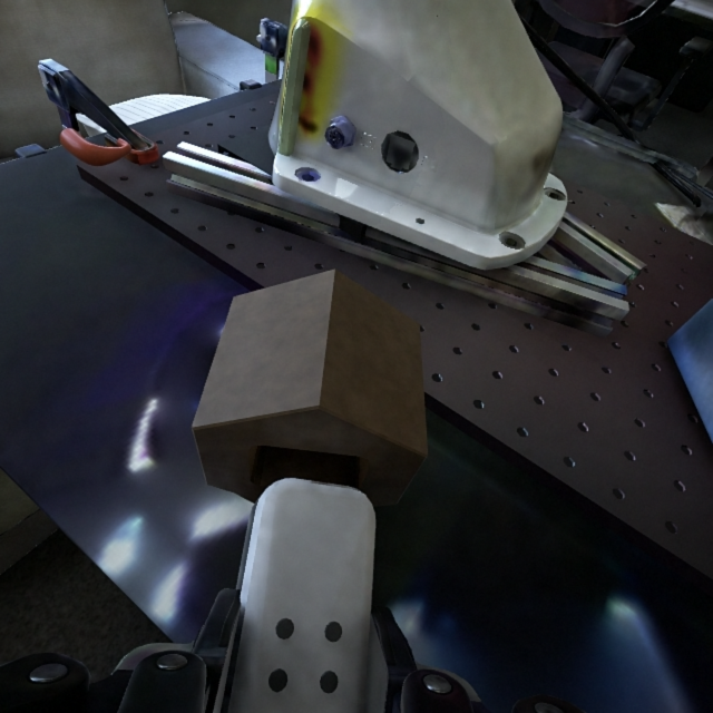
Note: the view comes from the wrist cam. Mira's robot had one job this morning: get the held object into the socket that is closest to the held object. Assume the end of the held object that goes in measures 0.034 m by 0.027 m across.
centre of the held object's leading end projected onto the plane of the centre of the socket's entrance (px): (316, 464)
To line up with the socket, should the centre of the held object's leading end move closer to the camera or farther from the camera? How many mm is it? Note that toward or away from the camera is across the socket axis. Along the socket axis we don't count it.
farther, 6.3 mm
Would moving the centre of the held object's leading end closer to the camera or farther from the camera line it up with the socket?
farther
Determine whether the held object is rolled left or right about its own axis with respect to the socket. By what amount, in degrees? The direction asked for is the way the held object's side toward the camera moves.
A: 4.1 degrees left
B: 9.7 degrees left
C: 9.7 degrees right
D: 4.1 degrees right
C
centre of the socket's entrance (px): (307, 472)
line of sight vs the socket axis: 66.0 degrees
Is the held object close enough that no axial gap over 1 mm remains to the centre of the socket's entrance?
no
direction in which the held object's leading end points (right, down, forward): [0.08, -0.88, 0.47]
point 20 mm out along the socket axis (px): (299, 535)
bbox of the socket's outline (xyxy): [247, 443, 373, 496]
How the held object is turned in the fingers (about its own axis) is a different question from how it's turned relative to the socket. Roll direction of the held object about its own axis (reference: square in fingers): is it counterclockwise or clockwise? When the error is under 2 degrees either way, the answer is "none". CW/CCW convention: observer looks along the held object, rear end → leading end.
clockwise
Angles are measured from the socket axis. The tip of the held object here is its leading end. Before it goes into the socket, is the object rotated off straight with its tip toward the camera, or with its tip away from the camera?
It's rotated with its tip toward the camera.
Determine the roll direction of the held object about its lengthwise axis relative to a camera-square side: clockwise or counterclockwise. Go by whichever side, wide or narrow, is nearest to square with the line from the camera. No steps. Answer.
clockwise
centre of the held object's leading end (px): (314, 487)
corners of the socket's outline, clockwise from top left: (247, 443), (373, 458), (356, 496), (250, 484)
